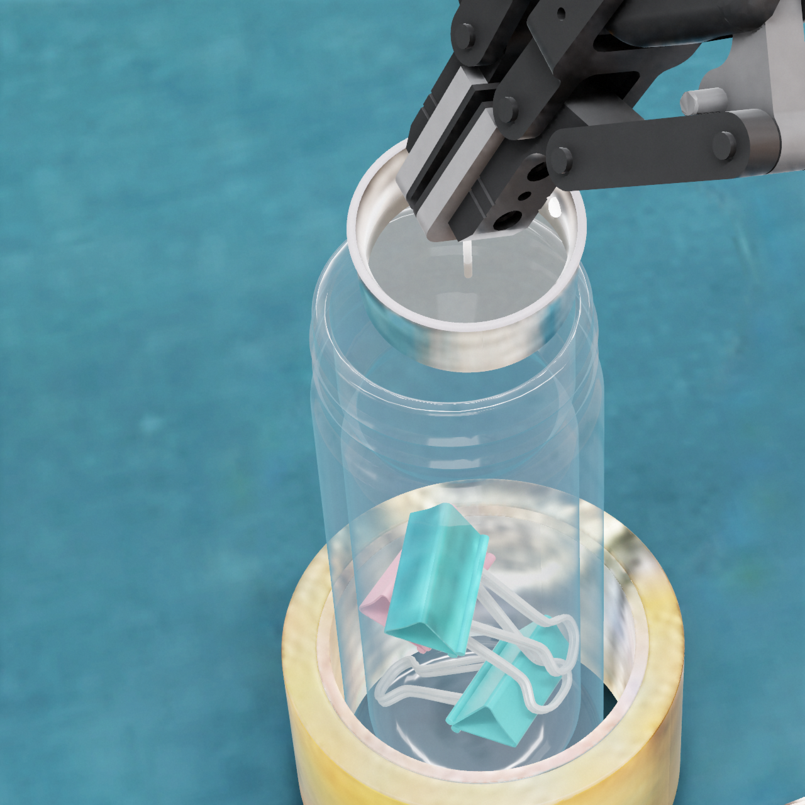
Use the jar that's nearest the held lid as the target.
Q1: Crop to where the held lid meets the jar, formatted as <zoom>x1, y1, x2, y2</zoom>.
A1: <zoom>250, 120, 740, 610</zoom>
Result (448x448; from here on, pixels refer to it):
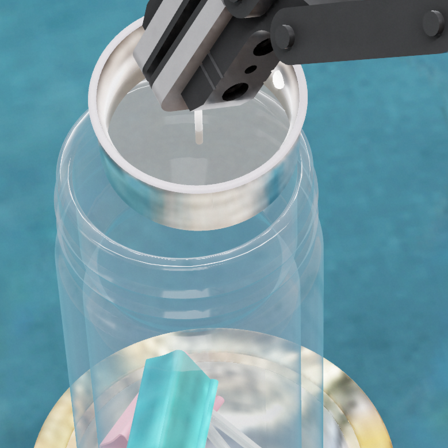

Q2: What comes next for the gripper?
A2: Tilt the held lid's tail end 11° farther from the camera, pivoting on its bottom. Shift the held lid 4 mm left and 2 mm closer to the camera. Then slide it straight in.

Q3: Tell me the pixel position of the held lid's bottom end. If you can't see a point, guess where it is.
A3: [199, 142]

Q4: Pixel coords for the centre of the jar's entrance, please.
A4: [184, 166]

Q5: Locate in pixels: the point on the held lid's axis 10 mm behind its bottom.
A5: [198, 121]

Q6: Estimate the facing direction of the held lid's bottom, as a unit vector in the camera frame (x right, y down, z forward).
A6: [0.04, 0.46, 0.89]

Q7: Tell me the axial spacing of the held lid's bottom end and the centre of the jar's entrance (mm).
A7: 6

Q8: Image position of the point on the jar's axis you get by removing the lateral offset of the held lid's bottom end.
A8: [183, 149]

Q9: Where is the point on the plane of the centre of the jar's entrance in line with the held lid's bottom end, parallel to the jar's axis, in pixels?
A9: [200, 159]
